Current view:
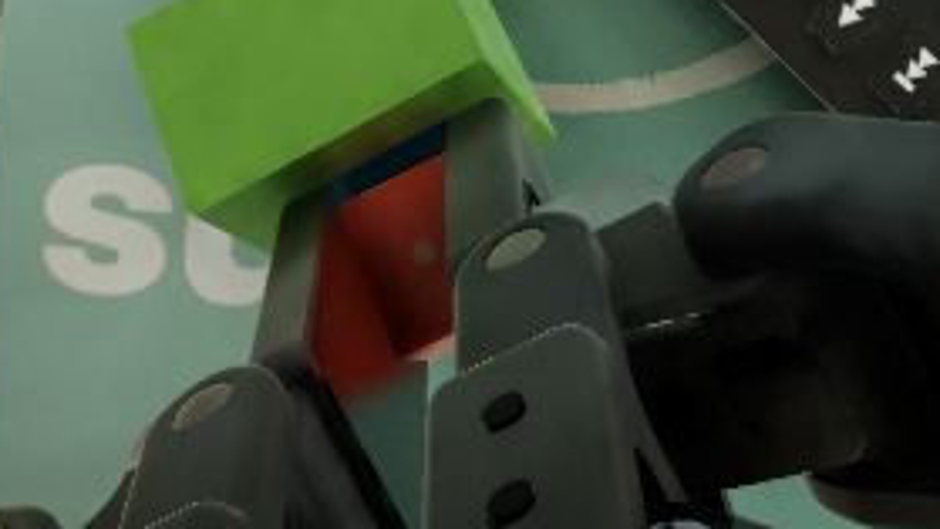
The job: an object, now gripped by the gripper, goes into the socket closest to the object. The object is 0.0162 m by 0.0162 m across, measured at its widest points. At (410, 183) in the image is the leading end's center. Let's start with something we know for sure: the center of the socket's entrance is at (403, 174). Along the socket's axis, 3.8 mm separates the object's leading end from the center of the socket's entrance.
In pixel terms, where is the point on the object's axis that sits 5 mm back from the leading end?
(429, 228)
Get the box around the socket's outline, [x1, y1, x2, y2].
[302, 114, 496, 230]
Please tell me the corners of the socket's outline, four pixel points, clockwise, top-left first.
(302, 196), (454, 114), (496, 154), (357, 230)
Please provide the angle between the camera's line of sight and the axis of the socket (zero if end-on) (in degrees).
71
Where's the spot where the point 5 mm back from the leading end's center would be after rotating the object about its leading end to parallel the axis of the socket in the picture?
(429, 226)
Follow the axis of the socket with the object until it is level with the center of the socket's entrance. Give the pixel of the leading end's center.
(396, 151)
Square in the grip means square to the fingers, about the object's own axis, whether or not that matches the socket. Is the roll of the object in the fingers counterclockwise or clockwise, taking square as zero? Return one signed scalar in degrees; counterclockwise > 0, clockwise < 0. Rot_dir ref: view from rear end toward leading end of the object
0
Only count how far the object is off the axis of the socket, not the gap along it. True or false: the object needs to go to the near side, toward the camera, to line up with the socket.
False
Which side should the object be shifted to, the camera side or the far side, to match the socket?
The far side, 7.7 mm.
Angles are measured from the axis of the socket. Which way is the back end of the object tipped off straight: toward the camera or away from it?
The back end is tipped away from the camera.
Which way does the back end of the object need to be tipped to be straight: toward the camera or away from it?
The back end needs to be tipped toward the camera.
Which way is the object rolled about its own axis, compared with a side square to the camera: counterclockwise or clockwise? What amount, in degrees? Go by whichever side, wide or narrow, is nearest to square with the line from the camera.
10° counterclockwise
